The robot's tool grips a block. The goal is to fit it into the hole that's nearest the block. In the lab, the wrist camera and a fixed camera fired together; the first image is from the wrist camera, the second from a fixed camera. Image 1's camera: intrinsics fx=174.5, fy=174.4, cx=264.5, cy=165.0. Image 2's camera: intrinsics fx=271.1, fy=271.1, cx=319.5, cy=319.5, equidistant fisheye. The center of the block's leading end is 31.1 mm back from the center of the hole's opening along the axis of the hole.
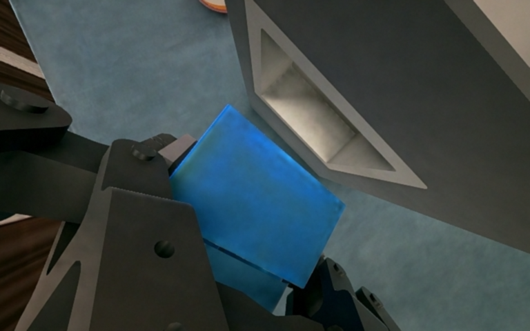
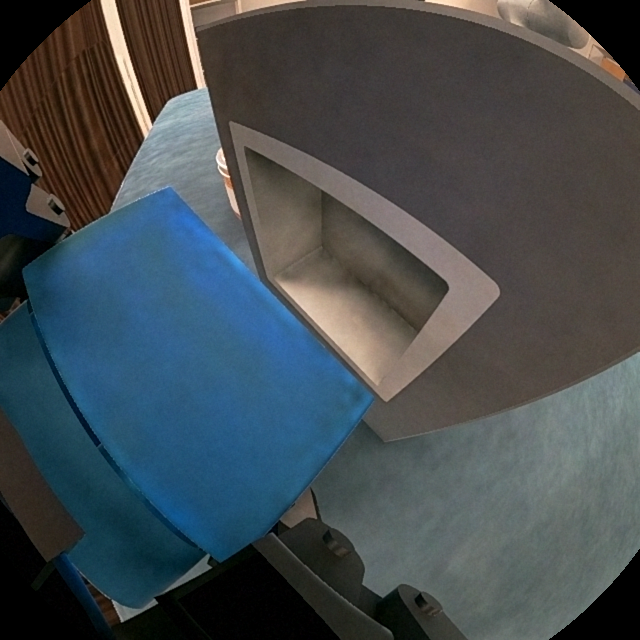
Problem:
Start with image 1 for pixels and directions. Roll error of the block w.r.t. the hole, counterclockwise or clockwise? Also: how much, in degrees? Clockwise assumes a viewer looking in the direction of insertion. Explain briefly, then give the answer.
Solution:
Across its leading end, its midline runs from [214, 123] to [303, 193]
Matched to the hole, that would run from [214, 128] to [311, 195]
So it's rolled about 16° clockwise
=> clockwise, 16 degrees

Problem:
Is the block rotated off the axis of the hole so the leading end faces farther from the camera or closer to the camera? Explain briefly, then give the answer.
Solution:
If it were straight, the block would be seen about 91° from end-on
It's seen about 77° from end-on
Its rear end leans 91 - 77 = 14° closer to the camera, so its leading end points farther from the camera
=> farther
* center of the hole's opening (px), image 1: [306, 120]
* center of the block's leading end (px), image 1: [264, 162]
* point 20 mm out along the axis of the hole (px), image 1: [279, 147]
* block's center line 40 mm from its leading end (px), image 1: [218, 230]
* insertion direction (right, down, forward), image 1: [0.71, -0.70, -0.03]
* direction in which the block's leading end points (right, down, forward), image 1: [0.54, -0.81, 0.22]
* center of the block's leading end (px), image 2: [234, 339]
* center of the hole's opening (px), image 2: [319, 279]
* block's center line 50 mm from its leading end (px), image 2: [97, 457]
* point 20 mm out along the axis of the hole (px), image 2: [266, 317]
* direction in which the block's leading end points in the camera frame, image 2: [0.60, -0.55, 0.58]
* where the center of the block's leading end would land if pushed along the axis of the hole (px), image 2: [319, 277]
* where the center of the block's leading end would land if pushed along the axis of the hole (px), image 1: [306, 120]
